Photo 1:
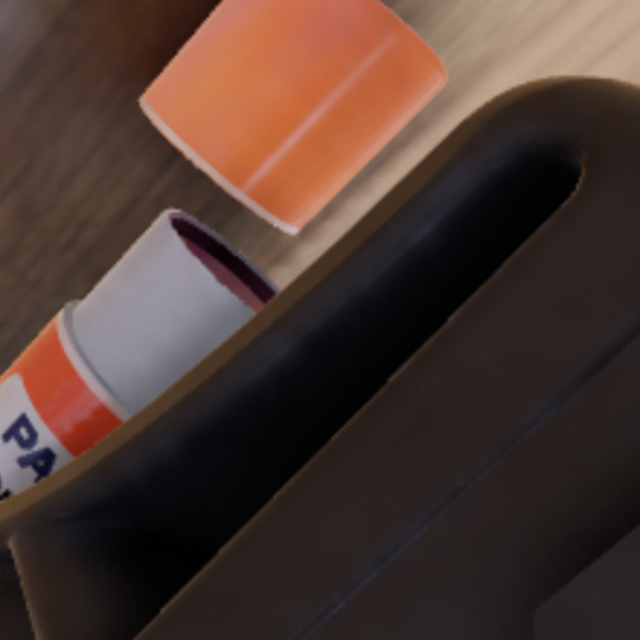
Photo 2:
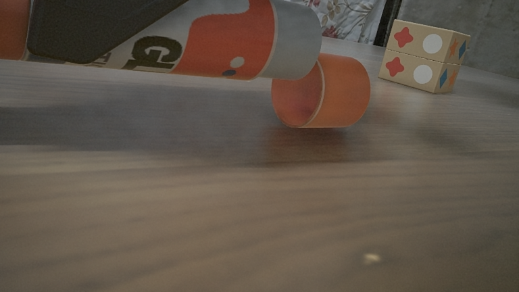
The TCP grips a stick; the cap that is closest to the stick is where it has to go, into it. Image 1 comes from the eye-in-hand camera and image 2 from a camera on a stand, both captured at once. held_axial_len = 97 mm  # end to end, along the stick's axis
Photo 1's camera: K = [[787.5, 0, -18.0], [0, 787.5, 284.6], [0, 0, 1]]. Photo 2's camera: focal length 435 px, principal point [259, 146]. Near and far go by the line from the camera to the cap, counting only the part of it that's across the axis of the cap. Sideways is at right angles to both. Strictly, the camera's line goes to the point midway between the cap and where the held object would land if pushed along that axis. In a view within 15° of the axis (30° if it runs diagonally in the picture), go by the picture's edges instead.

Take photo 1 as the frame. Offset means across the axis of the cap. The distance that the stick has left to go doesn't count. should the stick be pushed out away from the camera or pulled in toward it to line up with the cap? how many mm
pushed out away from the camera, 10.9 mm
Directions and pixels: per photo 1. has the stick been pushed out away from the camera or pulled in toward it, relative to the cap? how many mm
pulled in toward the camera, 10.9 mm
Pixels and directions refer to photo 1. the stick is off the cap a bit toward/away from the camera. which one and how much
toward, 10.9 mm
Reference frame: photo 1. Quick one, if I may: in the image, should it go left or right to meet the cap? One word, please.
left
